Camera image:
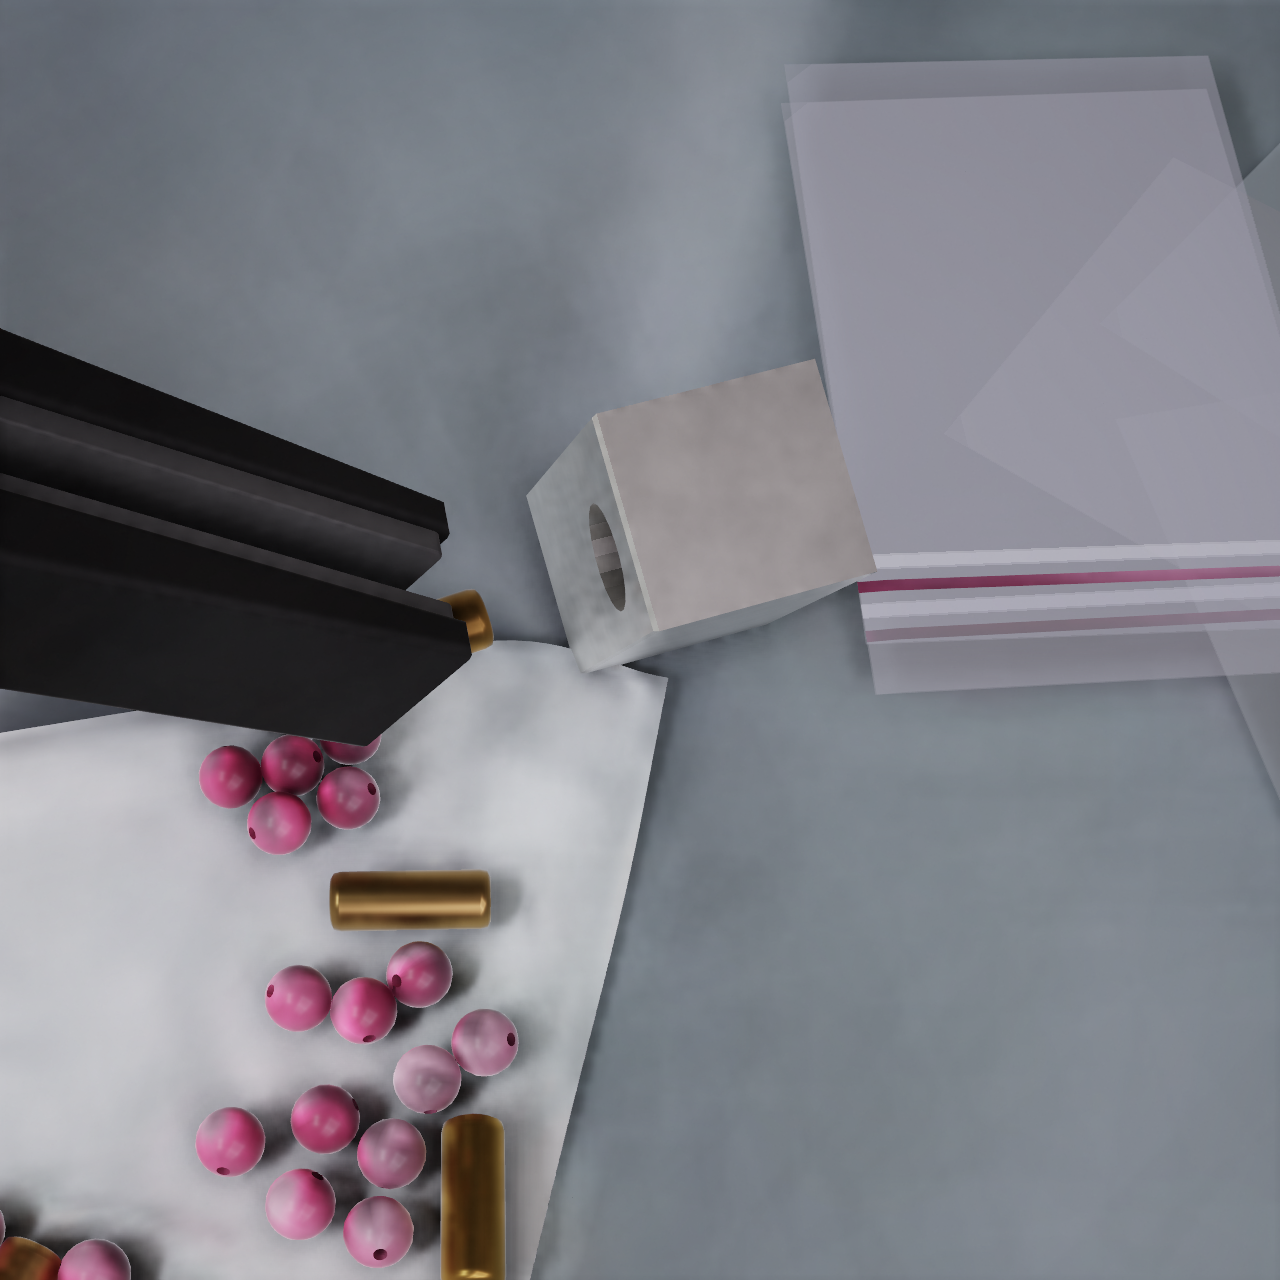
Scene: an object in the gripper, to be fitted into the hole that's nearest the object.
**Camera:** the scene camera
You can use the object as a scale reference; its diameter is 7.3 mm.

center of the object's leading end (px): (486, 615)
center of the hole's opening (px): (607, 557)
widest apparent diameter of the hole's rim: 112 px
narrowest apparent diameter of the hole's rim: 23 px
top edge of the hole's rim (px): (592, 503)
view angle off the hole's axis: 78°
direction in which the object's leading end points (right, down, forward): [0.94, -0.31, 0.16]
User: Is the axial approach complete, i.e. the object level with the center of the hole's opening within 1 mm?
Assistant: no
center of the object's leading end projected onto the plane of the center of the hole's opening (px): (612, 581)
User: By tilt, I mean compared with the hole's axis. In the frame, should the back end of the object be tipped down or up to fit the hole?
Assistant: up
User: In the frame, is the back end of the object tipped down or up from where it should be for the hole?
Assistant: down
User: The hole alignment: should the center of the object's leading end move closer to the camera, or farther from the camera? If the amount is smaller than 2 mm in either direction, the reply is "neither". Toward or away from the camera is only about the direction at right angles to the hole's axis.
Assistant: neither
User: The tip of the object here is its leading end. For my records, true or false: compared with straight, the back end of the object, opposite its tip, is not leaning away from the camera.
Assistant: False
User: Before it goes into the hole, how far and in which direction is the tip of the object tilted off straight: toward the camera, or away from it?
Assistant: 3° toward the camera
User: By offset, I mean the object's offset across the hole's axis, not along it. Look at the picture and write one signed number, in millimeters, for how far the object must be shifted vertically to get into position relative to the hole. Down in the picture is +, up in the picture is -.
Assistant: -2.9 mm
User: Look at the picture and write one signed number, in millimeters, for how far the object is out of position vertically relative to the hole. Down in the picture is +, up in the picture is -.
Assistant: +2.9 mm
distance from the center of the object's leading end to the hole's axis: 3.0 mm
